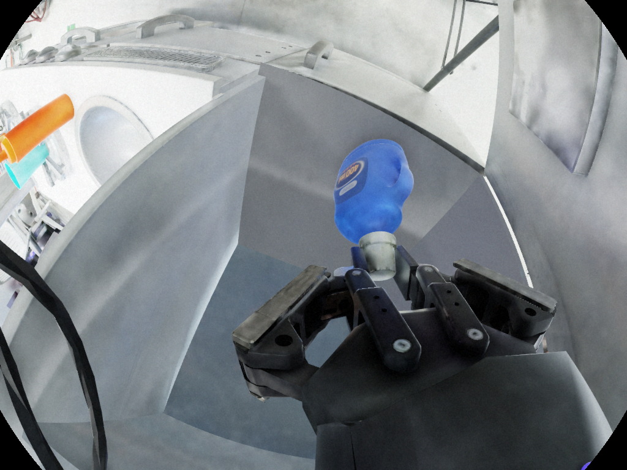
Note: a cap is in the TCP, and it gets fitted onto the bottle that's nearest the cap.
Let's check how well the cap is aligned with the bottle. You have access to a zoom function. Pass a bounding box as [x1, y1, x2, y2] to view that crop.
[330, 200, 430, 300]
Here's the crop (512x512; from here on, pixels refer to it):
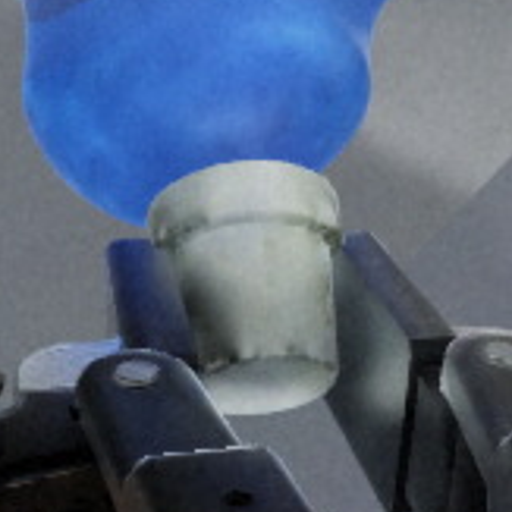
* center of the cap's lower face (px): (241, 211)
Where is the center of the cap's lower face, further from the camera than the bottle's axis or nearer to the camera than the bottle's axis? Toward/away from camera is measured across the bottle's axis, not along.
nearer
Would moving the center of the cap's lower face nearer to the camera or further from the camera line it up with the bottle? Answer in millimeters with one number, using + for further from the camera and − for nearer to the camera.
4.1
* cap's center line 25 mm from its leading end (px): (261, 388)
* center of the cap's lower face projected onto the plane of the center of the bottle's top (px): (243, 169)
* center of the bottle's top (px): (201, 188)
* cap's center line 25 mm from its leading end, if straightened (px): (233, 367)
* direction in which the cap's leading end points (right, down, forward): [0.03, -0.85, 0.53]
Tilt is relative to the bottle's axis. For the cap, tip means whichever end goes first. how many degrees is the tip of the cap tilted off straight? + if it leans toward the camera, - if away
+12°
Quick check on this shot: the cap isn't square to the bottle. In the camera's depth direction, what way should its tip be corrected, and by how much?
Away from the camera, 12°
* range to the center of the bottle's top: 17.6 cm
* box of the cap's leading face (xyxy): [146, 158, 337, 257]
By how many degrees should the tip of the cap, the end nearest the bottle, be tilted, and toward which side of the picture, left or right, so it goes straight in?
8° to the right
